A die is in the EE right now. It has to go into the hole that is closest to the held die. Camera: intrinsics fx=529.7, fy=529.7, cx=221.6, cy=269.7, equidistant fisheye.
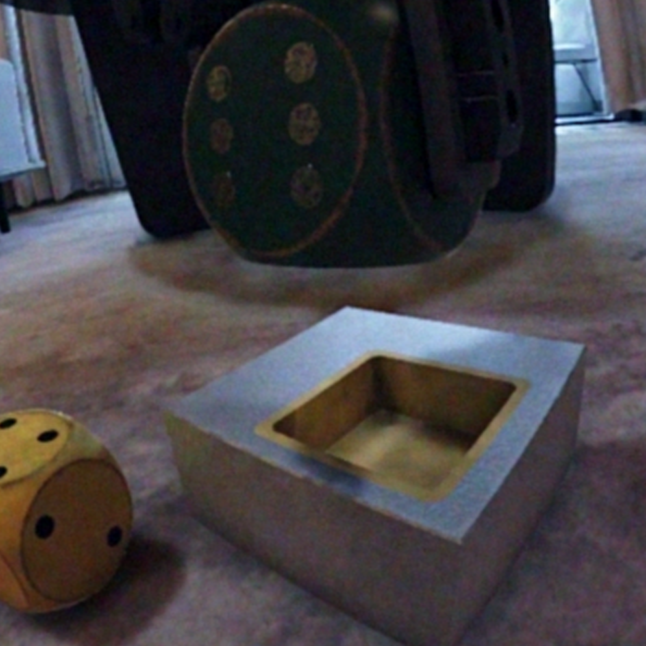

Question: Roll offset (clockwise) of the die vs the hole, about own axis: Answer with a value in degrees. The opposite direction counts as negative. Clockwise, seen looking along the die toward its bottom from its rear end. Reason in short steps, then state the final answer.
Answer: Across its bottom, its midline runs from x=265, y=246 to x=447, y=261
Matched to the hole, that would run from x=266, y=246 to x=446, y=262
So it's rolled about 1° counterclockwise
Final answer: -1
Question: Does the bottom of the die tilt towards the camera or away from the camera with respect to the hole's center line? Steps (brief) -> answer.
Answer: If it were straight, the die would be seen about 75° from end-on
It's seen about 83° from end-on
Its rear end leans 83 - 75 = 8° away from the camera, so its bottom points towards the camera
Final answer: towards
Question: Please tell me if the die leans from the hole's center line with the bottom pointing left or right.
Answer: left
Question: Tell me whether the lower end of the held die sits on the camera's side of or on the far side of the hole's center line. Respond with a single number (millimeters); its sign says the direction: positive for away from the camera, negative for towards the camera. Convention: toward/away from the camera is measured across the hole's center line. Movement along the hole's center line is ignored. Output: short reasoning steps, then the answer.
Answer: Bottom at x=345, y=253, hole at x=398, y=408
Gap along the axis ≈ 48.2 mm
Pushed straight in, it lands at x=363, y=440
Its miss has a component of 29.4 px towards the camera
Scale that way ≈ 2.1 px/mm
Offset = 29.4 / 2.1 = 14.0 mm
Final answer: -14.0
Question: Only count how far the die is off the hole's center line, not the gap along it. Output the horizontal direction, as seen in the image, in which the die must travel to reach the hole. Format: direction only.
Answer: right
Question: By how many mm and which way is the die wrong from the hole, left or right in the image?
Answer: 9.6 mm left
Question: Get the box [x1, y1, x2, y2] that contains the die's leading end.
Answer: [232, 241, 457, 271]
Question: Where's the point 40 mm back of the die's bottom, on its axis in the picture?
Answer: x=337, y=67
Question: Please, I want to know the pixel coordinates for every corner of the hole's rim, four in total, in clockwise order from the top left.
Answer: x=266, y=428, x=374, y=353, x=520, y=384, x=433, y=492
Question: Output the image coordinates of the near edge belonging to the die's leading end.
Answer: x=343, y=271
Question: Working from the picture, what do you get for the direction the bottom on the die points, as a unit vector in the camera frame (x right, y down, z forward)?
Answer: [0.04, 0.99, 0.15]
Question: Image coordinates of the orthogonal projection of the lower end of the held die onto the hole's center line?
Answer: x=385, y=233
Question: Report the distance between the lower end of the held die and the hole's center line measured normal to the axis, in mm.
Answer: 17.0 mm
